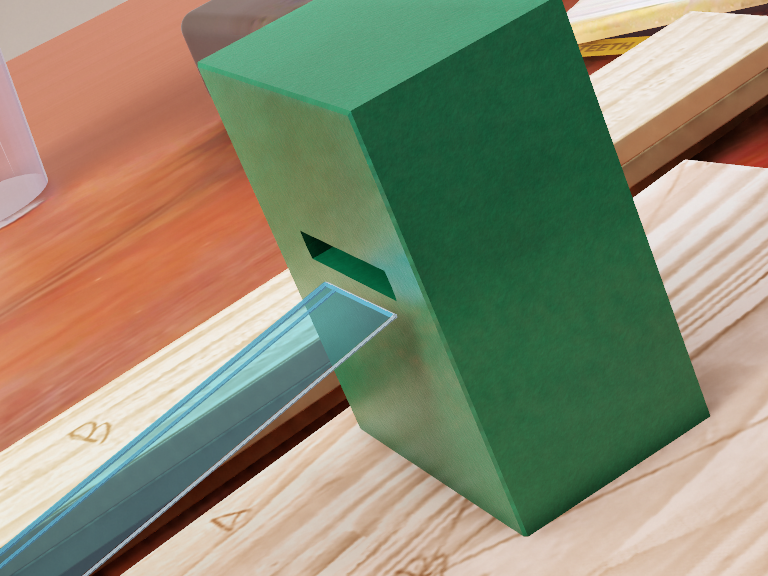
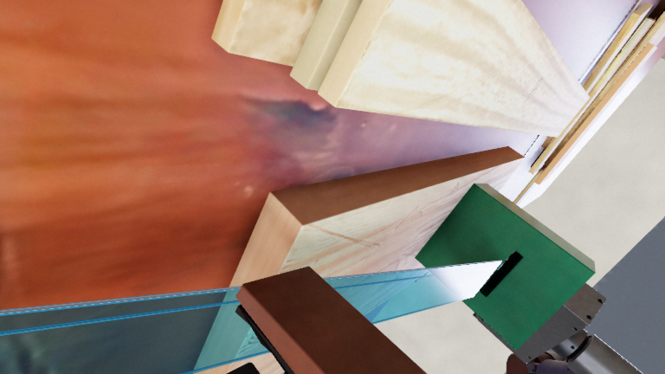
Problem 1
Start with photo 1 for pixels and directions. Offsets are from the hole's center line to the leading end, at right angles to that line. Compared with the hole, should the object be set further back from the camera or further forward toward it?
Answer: Further back
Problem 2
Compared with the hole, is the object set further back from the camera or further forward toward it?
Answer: Further forward
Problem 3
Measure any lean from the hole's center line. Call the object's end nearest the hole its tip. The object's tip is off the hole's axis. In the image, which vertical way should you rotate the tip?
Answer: Down
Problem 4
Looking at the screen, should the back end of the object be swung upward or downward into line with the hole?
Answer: upward
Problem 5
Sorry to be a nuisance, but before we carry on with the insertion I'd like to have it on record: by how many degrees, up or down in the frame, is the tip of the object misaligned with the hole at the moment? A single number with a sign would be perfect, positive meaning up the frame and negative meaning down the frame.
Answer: +9°
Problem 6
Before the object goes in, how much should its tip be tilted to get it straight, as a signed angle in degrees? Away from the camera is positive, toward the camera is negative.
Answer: +4°
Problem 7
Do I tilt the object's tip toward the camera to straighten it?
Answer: No.
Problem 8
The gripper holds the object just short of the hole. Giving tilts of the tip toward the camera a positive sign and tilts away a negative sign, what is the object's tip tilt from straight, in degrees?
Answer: +4°
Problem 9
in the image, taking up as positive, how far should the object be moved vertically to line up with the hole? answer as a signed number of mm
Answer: +6.9 mm
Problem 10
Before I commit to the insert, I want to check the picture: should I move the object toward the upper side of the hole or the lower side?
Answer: Move it toward the upper side in the picture.
